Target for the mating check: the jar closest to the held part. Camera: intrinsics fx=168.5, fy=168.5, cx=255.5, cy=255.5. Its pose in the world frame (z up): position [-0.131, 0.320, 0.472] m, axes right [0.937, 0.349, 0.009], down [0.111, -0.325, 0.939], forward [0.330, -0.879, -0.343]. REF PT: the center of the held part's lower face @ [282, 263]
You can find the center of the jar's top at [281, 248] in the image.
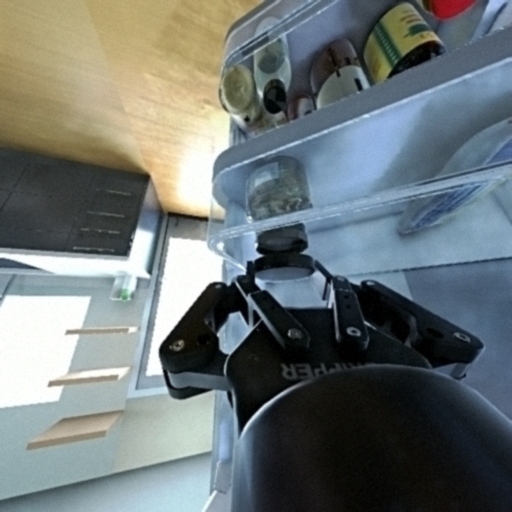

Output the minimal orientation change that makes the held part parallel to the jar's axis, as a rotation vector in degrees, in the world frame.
[0, -1, 0]

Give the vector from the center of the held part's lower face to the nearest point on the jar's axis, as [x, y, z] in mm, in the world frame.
[-0.8, 1.9, 0.0]

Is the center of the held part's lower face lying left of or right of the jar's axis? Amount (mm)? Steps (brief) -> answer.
Leading end at [282, 263], jar at [281, 248]
Gap along the axis ≈ 14.4 mm
Pushed straight on, it lands at [281, 249]
Its miss has a component of 0.2 px left
Scale that way ≈ 1.01 px/mm
Offset = 0.2 / 1.01 = 0.2 mm
=> left, 0.2 mm

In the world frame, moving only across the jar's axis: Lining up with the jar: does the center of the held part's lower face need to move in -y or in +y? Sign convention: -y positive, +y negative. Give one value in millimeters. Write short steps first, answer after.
Move right ≈ 0.2 mm, along [0.87, 0.50, 0.00]
Move away from the camera ≈ -2.1 mm, along [0.50, -0.87, 0.00]
y: 0.2 × 0.5 + -2.1 × -0.87 = 1.9 mm
=> -1.9

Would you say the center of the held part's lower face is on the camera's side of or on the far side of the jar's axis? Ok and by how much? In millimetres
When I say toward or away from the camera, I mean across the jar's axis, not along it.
Hard to tell from this view: somewhere between 1.0 mm to the camera's side and 11.0 mm to the far side. A closer look or another angle would help.
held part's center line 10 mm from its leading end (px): [283, 273]
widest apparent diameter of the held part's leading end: 62 px
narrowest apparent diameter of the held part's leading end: 18 px
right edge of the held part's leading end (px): [313, 261]
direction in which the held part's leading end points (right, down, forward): [-0.02, -0.94, 0.34]
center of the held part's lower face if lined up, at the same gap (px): [282, 262]
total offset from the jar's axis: 2.1 mm
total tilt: 1°
